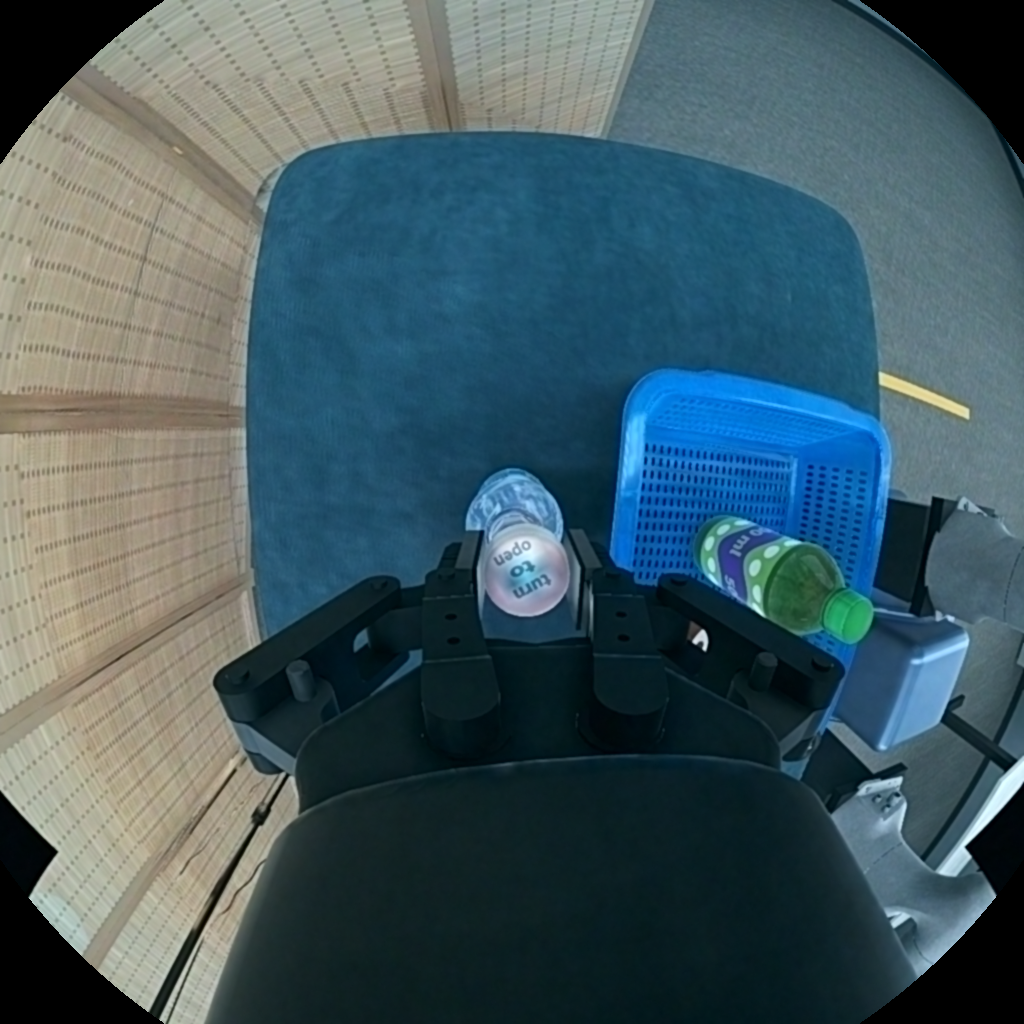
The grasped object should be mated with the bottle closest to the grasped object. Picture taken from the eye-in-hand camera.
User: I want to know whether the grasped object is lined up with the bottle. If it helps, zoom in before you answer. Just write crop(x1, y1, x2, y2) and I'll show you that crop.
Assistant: crop(440, 480, 600, 640)
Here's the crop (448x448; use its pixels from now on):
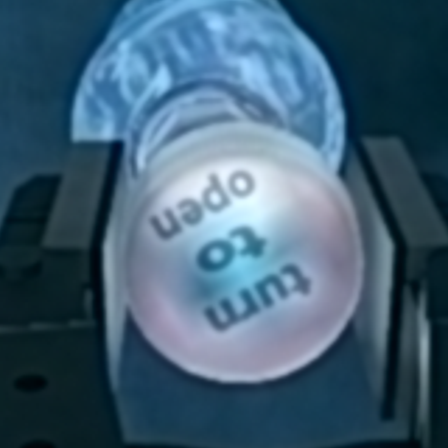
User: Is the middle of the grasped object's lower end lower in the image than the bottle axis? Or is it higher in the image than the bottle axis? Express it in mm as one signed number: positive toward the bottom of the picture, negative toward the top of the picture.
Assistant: -7.5
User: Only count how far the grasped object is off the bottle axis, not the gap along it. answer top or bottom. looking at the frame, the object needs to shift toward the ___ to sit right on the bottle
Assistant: bottom
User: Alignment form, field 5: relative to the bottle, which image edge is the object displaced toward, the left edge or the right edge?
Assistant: Right edge
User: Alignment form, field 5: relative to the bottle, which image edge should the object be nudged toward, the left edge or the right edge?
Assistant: Left edge
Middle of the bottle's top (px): (211, 177)
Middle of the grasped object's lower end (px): (237, 236)
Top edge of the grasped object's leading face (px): (238, 120)
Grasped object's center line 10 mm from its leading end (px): (240, 256)
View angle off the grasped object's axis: 15°
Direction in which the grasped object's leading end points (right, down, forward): [-0.01, -0.13, 0.99]
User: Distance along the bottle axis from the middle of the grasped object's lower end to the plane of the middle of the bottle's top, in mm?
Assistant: Can't tell exactly when looking along the axis: probably 50 to 73 mm. A side view would settle it.
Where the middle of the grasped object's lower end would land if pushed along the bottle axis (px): (223, 138)
